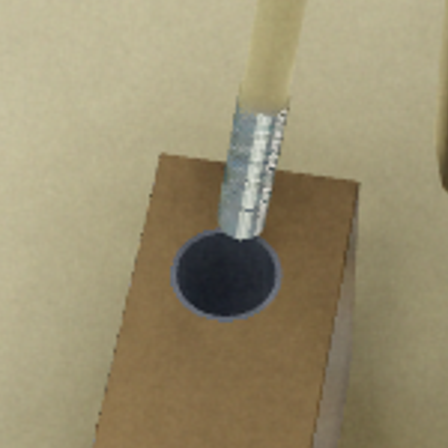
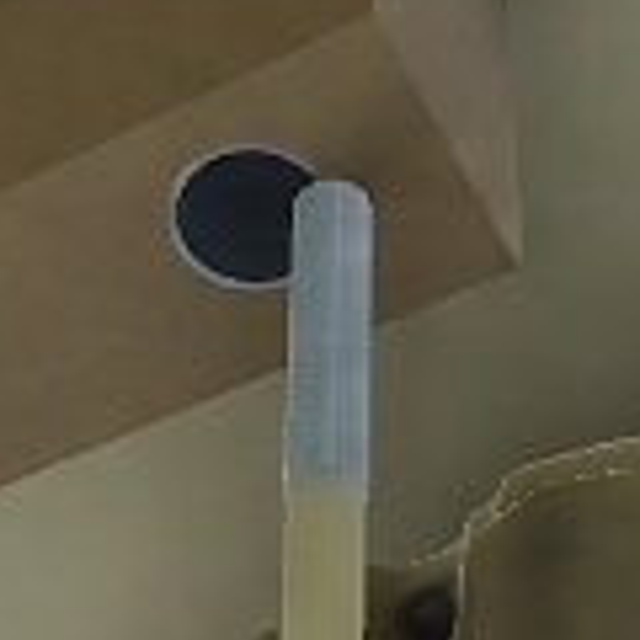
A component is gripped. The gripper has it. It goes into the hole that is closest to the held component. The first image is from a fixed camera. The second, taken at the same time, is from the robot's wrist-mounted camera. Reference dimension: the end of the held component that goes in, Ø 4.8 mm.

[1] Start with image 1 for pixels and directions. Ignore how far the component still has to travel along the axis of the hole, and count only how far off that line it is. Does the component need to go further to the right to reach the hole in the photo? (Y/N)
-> N

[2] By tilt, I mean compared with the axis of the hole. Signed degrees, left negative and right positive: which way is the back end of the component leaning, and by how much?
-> +6°

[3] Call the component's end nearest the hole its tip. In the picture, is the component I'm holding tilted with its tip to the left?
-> Yes

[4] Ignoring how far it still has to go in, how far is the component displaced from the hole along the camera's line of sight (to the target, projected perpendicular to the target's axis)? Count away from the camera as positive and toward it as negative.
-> +5.2 mm

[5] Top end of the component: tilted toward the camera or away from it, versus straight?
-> Toward

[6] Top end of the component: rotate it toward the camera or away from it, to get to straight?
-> Away
